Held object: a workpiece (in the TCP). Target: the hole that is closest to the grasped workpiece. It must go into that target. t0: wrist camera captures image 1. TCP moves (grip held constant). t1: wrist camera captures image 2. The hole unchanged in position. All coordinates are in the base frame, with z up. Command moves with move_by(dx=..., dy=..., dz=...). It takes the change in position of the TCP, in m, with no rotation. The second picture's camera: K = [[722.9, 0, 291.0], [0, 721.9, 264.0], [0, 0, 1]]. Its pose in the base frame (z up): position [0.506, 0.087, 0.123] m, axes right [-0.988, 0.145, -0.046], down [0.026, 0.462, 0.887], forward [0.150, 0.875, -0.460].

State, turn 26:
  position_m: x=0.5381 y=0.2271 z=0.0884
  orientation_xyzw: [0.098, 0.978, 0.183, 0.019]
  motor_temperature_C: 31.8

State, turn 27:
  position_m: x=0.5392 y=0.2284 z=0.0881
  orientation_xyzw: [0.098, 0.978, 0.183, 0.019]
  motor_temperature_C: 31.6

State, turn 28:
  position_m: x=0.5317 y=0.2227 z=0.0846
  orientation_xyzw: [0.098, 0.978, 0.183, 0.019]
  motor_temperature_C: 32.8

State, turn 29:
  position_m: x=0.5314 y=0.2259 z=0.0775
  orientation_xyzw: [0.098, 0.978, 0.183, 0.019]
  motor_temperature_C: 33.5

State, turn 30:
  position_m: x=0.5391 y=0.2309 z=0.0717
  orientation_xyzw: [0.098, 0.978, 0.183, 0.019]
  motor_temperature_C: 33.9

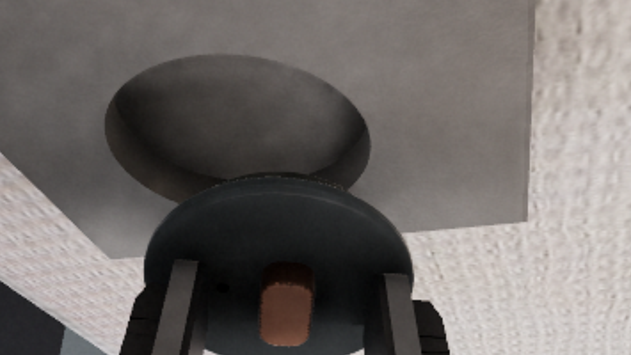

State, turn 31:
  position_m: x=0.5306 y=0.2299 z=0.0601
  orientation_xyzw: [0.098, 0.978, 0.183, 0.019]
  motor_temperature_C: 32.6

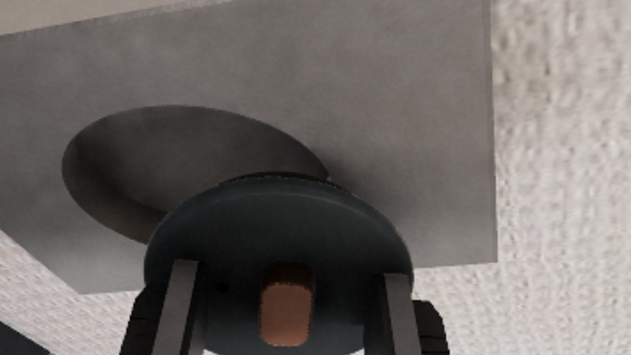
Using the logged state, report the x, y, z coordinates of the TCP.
x=0.5306 y=0.2299 z=0.0601

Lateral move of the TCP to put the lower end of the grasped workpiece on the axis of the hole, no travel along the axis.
move_by(dx=0.0181, dy=-0.0105, dz=0.0000)

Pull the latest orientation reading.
[0.098, 0.978, 0.183, 0.019]

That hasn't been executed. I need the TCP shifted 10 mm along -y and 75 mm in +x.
move_by(dx=0.0750, dy=-0.0100, dz=0.0000)
